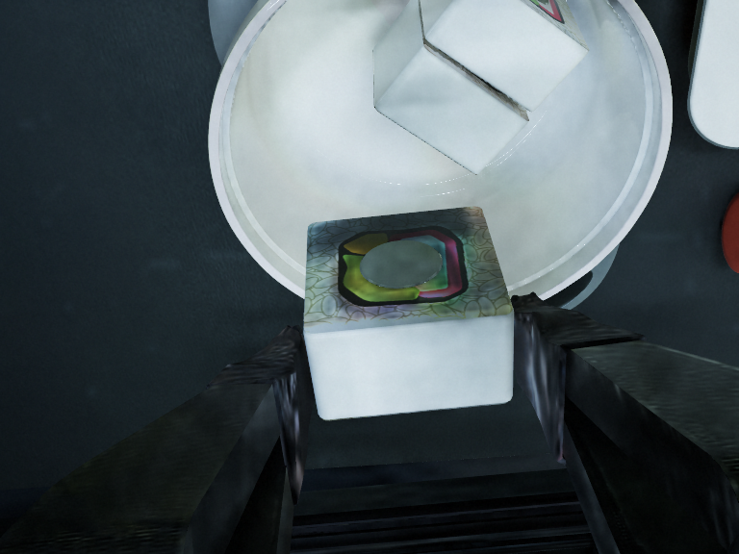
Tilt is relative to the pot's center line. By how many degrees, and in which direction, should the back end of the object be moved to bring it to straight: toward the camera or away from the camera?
4°, away from the camera

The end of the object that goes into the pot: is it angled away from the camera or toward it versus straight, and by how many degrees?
Away from the camera, 4°

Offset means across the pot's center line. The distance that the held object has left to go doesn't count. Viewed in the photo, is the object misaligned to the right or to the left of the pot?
Left
